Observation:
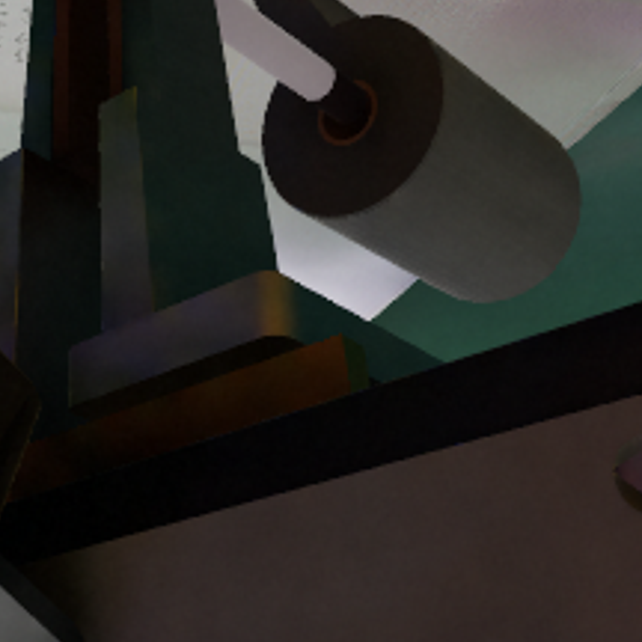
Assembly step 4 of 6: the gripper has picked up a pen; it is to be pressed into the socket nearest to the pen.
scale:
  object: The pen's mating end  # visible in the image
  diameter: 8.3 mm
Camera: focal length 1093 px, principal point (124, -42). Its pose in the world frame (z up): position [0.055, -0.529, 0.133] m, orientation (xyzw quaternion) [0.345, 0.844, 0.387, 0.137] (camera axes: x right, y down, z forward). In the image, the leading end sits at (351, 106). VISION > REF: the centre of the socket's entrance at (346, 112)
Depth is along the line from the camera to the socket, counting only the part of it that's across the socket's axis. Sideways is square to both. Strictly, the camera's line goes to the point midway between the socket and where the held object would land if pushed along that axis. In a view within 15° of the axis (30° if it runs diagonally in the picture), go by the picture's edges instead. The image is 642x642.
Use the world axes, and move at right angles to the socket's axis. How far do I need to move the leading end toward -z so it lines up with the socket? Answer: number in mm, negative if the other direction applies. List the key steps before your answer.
Move toward the bottom of the picture ≈ 1.5 mm, along [0.80, 0.00, 0.60]
Move away from the viewer ≈ 0.3 mm, along [0.60, 0.00, -0.80]
z: 1.5 × 0.6 + 0.3 × -0.8 = 0.7 mm
Answer: -0.7
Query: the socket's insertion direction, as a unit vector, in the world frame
[0.00, 1.00, 0.00]
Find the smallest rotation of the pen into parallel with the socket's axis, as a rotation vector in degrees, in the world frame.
[0, 0, 1]
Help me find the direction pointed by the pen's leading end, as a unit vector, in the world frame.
[0.03, 1.00, -0.01]
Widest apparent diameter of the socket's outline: 59 px
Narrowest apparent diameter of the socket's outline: 45 px
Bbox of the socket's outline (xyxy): [322, 85, 372, 139]
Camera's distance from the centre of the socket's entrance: 22.0 cm
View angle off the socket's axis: 42°
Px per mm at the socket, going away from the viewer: 3.9
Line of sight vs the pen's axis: 41°
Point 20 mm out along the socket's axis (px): (285, 70)
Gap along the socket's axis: 0.2 mm
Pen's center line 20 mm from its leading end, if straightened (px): (289, 64)
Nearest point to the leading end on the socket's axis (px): (346, 111)
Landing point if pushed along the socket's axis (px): (352, 106)
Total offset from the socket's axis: 1.6 mm
